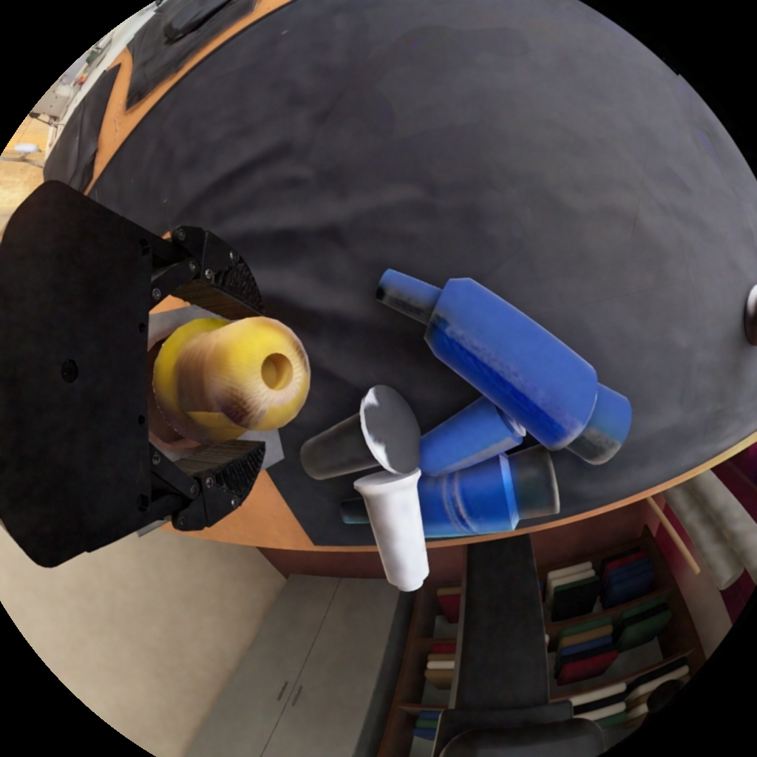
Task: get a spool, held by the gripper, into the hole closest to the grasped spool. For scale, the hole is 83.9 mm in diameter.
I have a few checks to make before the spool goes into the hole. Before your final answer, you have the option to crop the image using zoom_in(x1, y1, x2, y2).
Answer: zoom_in(120, 220, 400, 500)
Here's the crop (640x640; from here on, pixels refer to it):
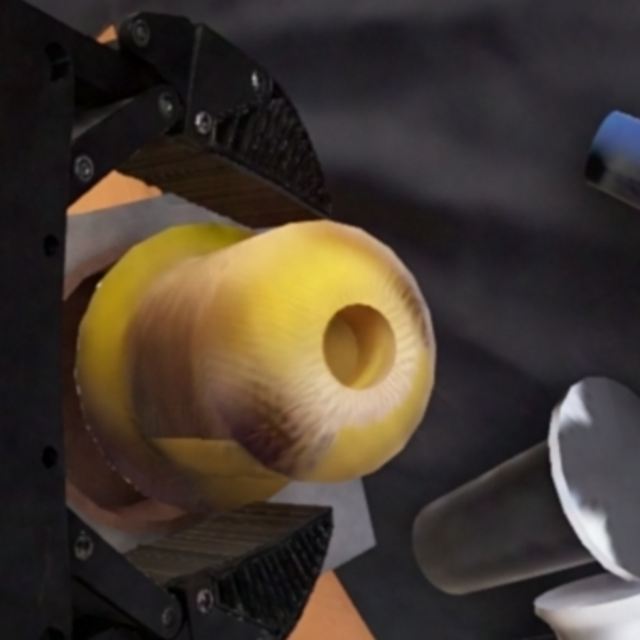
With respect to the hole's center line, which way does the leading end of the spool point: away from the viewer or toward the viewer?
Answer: Away
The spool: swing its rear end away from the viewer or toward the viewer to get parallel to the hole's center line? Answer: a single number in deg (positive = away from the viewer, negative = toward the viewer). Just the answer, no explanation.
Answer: +13
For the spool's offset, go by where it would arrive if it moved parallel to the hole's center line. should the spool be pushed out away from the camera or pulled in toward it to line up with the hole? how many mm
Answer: pulled in toward the camera, 4.9 mm
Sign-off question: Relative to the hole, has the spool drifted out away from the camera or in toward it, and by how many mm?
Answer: Out away from the camera, 4.9 mm
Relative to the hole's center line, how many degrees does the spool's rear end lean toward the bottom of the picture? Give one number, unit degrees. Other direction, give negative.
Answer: -1
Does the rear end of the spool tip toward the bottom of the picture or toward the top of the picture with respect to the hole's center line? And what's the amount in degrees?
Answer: Up, 1°
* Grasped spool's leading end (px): (212, 367)
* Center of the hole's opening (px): (156, 388)
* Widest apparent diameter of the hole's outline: 265 px
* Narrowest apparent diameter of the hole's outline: 221 px
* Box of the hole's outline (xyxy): [37, 256, 258, 520]
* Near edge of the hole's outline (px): (35, 394)
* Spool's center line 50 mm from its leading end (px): (275, 357)
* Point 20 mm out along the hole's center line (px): (184, 387)
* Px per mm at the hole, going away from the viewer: 2.7
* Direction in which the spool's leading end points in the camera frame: [-0.75, 0.05, 0.66]
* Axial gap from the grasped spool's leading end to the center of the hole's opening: 2.96 cm
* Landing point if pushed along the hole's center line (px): (168, 370)
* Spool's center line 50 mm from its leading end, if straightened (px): (315, 361)
